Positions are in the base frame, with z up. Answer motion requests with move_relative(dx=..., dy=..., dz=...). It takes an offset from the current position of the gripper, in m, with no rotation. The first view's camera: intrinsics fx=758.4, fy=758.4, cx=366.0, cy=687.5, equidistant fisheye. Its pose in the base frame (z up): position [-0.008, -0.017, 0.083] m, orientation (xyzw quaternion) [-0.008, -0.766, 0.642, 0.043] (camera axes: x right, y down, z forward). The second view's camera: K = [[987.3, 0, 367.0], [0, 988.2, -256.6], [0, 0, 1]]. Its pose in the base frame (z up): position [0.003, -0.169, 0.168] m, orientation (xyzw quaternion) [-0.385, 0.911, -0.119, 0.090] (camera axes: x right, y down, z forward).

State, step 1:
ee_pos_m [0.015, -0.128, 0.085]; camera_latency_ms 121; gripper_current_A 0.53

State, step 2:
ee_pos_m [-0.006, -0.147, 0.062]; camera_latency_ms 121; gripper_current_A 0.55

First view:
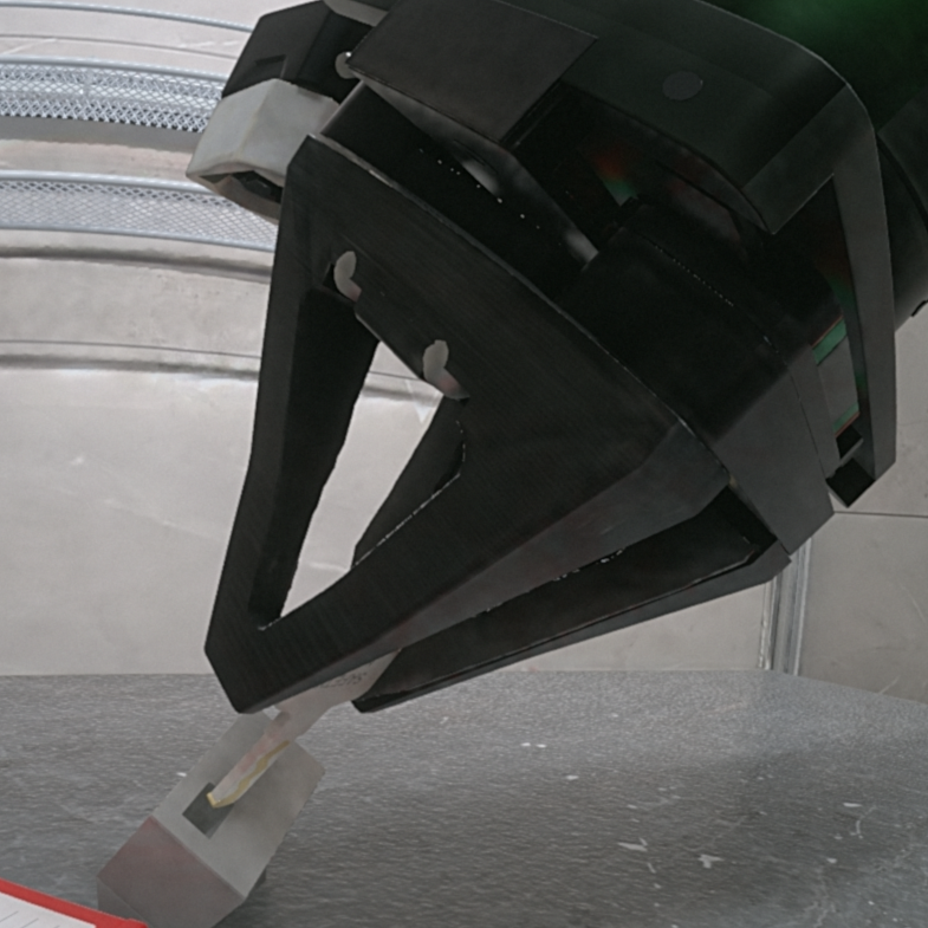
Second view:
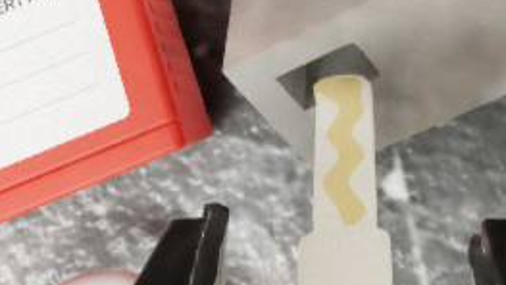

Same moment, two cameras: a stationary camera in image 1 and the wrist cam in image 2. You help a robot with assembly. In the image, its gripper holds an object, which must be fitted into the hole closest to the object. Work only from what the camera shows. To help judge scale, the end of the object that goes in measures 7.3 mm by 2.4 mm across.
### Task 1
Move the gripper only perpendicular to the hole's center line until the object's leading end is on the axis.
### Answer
move_relative(dx=0.001, dy=0.002, dz=0.000)
